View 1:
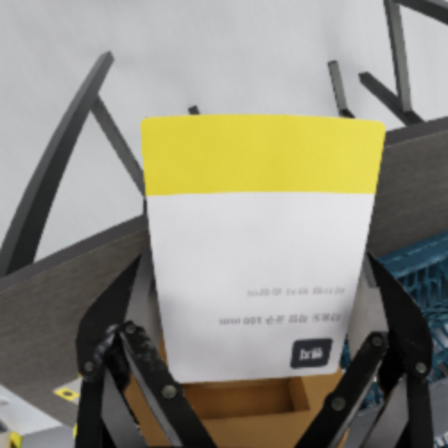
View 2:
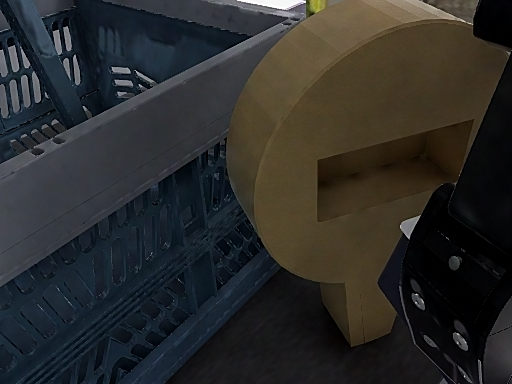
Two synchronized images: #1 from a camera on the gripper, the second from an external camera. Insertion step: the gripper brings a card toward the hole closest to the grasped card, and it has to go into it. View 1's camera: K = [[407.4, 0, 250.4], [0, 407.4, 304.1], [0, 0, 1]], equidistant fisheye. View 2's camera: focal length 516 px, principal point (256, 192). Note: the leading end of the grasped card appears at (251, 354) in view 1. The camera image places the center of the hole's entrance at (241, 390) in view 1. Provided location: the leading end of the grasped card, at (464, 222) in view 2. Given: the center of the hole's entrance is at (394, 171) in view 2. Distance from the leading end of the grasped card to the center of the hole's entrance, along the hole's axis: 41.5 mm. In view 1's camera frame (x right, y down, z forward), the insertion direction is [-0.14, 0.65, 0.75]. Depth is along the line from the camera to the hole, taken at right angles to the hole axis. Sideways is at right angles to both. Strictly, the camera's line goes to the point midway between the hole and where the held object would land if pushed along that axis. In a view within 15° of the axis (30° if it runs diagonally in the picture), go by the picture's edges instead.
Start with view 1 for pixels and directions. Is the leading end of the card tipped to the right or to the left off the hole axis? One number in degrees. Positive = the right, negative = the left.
8
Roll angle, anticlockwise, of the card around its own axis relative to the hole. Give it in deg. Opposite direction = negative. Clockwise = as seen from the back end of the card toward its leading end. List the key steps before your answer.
Across its leading end, its midline runs from (173, 357) to (327, 350)
Matched to the hole, that would run from (173, 361) to (325, 346)
So it's rolled about 4° clockwise
Final answer: -4
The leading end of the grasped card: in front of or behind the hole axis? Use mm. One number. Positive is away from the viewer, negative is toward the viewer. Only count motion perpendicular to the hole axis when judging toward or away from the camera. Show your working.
View 1: leading end at (251, 354), hole at (241, 390)
View 2: leading end at (464, 222), hole at (394, 171)
Let g be the gap along the axis, d the offset away from view 1's camera, and s the offset to the right in view 1
s ≈ 0.7 mm
In view 1 it looks 16.8 mm out along the axis: 0.49 g + 0.87 d = 16.8
In view 2 it looks 29.5 mm out along the axis: 0.75 g + 0.31 d - 0.58 s = 29.5
Solving: g = 41.6 mm, d = -4.1 mm
Final answer: -4.1
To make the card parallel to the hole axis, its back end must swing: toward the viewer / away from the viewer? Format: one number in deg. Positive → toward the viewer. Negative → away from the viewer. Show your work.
Leading end at (251, 354)
50 mm back along its center line: (255, 257)
If it were straight, that would be at (271, 275)
The difference has a component of 16.2 px away from the viewer
At about 1.87 px/mm, that's 16.2 / 1.87 = 8.7 mm
Its back end leans asin(8.7 / 50) = 10° that way, so its leading end points toward the viewer
Final answer: 10
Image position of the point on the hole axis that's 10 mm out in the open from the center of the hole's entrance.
(243, 381)
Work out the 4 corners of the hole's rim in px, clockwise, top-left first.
(172, 368), (298, 361), (310, 410), (175, 421)
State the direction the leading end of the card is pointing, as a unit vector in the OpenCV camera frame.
[-0.03, 0.79, 0.61]
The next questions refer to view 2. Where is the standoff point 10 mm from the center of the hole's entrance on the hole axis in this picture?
(408, 184)
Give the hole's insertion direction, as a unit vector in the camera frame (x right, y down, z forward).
[-0.35, -0.55, 0.76]
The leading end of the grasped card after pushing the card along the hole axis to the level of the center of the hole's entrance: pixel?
(397, 162)
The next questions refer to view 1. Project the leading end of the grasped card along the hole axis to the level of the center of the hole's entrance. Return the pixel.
(240, 397)
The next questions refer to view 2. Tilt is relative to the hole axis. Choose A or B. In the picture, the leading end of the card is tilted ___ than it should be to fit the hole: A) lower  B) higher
B
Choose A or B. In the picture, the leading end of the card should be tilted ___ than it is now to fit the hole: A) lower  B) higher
A
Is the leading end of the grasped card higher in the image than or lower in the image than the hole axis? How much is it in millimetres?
higher, 3.4 mm
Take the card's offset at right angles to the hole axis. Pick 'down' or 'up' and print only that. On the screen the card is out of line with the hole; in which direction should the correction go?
down
